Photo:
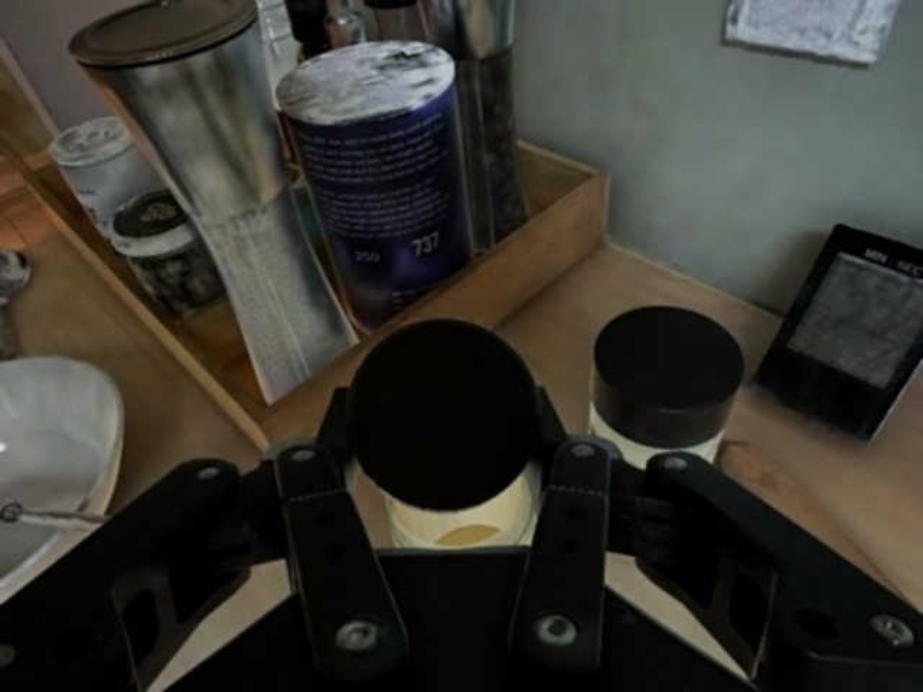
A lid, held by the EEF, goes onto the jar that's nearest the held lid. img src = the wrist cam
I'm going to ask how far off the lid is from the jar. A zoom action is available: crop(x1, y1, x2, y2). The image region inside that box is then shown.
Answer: crop(240, 310, 620, 690)
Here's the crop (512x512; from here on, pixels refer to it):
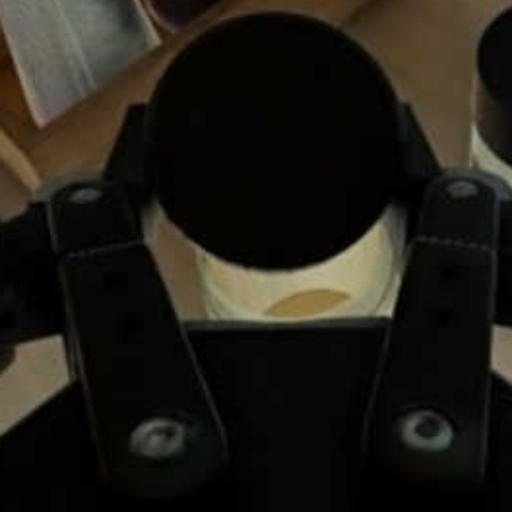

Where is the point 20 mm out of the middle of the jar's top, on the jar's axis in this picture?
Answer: [281, 183]

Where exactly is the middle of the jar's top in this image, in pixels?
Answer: [291, 232]

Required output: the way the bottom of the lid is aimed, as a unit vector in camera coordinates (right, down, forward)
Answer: [-0.08, 0.30, 0.95]

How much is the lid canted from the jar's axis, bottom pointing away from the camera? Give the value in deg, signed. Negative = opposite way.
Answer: 28

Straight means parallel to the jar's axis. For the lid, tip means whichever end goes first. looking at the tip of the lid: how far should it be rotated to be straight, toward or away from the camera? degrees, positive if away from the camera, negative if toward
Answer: -28°

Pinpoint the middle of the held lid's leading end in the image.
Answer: [273, 145]

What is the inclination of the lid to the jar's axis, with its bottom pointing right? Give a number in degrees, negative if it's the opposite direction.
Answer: -5

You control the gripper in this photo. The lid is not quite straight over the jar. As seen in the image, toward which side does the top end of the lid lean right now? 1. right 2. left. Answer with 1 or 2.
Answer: 1

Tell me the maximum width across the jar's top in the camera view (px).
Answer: 196 px

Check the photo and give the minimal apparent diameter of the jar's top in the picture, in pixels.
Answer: 171 px

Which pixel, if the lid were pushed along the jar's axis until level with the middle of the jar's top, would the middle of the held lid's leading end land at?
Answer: [291, 231]

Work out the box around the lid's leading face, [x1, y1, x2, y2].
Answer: [147, 27, 395, 273]

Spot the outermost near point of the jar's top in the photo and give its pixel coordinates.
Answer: [311, 324]

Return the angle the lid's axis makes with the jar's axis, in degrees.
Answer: 28°
